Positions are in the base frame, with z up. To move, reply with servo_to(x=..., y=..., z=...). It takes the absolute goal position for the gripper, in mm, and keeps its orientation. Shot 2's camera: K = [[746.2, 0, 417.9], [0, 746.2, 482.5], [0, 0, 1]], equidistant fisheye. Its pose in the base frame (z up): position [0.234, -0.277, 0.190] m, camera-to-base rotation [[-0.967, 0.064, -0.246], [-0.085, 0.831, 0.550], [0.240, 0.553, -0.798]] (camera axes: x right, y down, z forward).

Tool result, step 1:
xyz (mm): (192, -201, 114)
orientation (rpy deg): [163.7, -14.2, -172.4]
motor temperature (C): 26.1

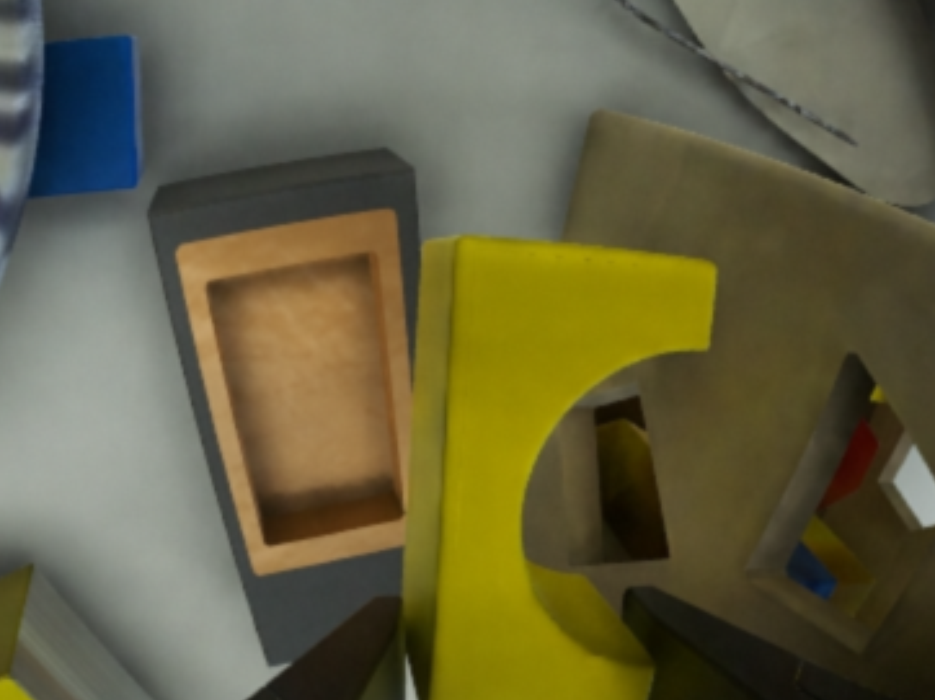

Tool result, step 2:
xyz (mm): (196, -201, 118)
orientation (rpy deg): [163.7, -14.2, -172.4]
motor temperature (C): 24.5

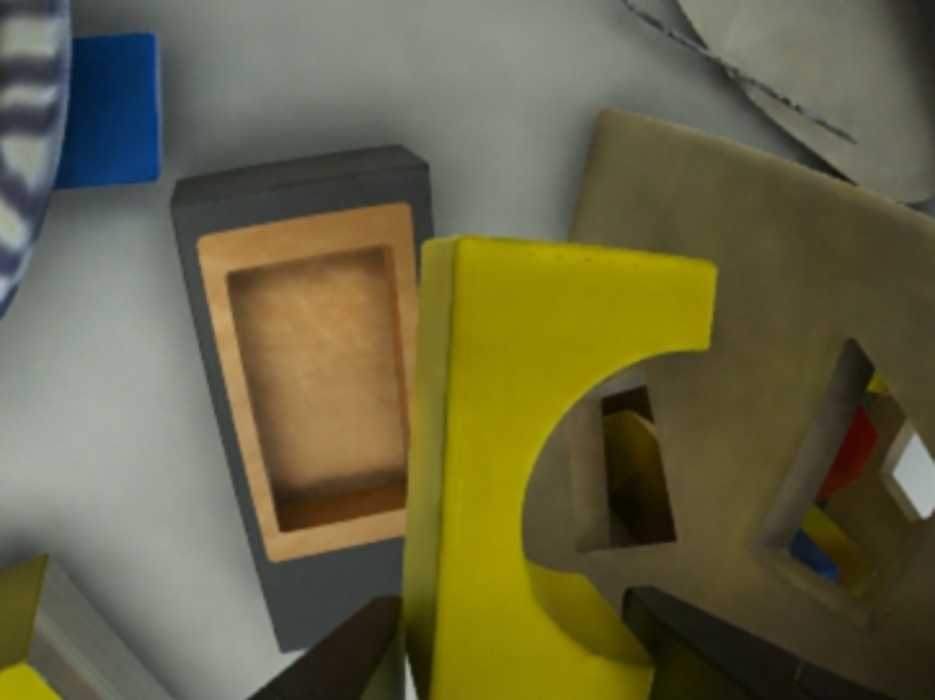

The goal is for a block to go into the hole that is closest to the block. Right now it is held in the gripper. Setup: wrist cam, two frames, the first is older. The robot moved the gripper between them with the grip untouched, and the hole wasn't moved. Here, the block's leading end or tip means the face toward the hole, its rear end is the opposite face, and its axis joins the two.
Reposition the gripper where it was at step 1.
servo_to(x=192, y=-201, z=114)
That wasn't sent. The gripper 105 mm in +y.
servo_to(x=196, y=-96, z=118)
